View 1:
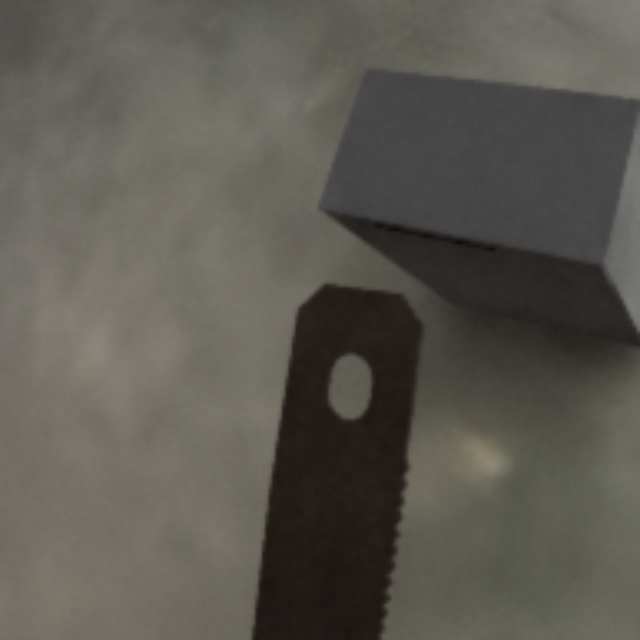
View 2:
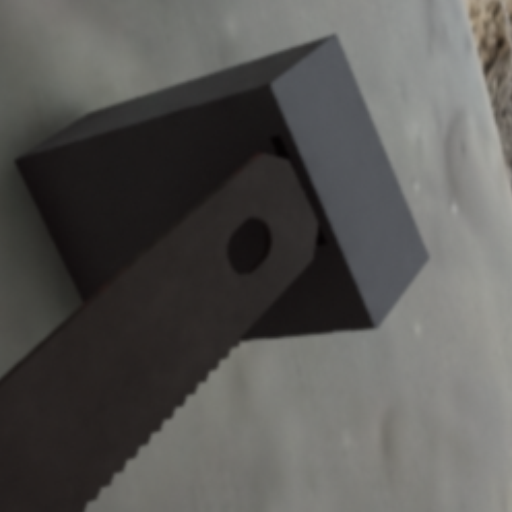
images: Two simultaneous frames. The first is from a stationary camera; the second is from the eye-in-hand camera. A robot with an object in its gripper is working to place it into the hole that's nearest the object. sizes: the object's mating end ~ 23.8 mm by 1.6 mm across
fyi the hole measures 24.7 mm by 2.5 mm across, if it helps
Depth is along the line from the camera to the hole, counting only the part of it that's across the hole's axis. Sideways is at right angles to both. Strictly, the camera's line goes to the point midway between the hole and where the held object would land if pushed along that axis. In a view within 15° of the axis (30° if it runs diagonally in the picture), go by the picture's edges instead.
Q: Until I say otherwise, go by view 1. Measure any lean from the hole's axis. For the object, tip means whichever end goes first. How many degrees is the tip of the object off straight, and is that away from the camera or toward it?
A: 7°, toward the camera

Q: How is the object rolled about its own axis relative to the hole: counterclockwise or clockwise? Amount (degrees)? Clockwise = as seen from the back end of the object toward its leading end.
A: 4° clockwise

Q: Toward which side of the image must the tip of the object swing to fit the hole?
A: Right

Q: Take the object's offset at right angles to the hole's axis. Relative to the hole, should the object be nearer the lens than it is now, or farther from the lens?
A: Farther
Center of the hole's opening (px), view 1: (431, 236)
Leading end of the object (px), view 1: (363, 288)
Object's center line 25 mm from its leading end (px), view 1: (344, 432)
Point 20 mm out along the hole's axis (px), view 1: (398, 341)
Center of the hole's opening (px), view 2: (298, 191)
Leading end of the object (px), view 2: (300, 192)
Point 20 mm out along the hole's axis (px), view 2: (250, 237)
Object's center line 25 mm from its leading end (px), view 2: (219, 273)
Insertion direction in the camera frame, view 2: [0.54, -0.39, 0.74]
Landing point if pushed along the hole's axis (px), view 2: (332, 161)
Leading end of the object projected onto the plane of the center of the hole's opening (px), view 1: (387, 213)
